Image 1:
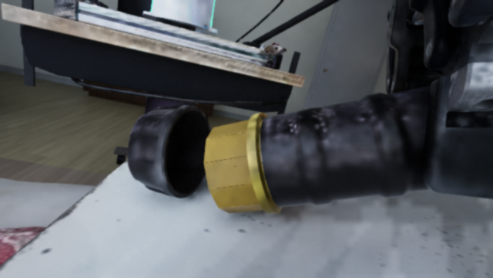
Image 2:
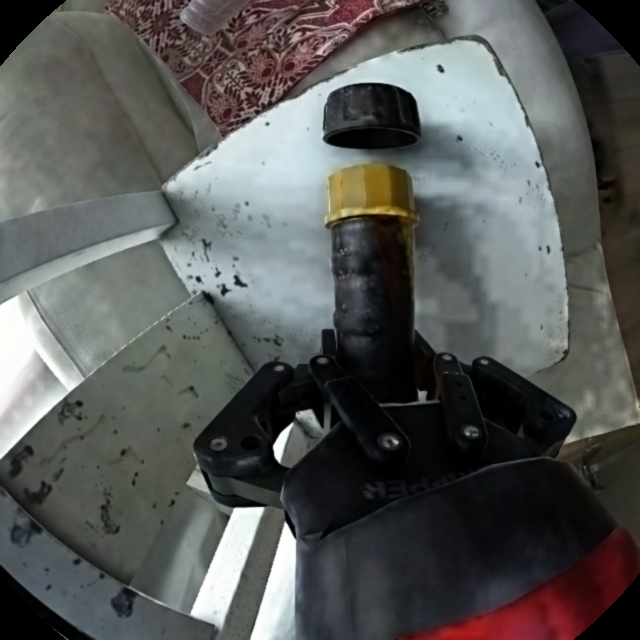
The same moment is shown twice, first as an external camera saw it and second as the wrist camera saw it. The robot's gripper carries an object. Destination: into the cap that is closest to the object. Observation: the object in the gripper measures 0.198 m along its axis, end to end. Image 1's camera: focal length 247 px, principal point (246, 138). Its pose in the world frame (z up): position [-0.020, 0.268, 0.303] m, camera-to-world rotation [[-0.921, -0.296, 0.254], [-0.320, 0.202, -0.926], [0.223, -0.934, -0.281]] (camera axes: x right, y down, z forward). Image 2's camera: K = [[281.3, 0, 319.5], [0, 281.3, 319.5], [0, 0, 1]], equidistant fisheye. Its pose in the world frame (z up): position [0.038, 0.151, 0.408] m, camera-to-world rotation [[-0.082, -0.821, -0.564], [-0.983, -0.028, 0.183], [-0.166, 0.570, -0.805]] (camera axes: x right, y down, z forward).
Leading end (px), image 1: (225, 168)
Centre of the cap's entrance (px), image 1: (191, 152)
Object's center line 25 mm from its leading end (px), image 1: (270, 161)
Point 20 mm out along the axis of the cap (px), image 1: (224, 156)
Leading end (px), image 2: (369, 180)
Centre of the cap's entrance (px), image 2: (372, 139)
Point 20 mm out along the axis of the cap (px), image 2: (374, 175)
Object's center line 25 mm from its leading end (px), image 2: (372, 223)
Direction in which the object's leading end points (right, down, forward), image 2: [-0.04, -0.99, -0.12]
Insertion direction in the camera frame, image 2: [-0.05, -0.92, -0.38]
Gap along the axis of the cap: 2.21 cm
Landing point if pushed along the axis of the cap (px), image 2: (367, 142)
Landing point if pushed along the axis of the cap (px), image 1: (189, 163)
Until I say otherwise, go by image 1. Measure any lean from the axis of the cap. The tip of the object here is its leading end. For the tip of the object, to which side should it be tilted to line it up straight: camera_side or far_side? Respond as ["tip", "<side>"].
["tip", "camera_side"]
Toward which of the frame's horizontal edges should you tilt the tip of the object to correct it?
Toward the top edge
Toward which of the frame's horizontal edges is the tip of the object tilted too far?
Toward the bottom edge
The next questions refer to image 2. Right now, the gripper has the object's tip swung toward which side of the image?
Left
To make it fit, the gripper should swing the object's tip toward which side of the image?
Right
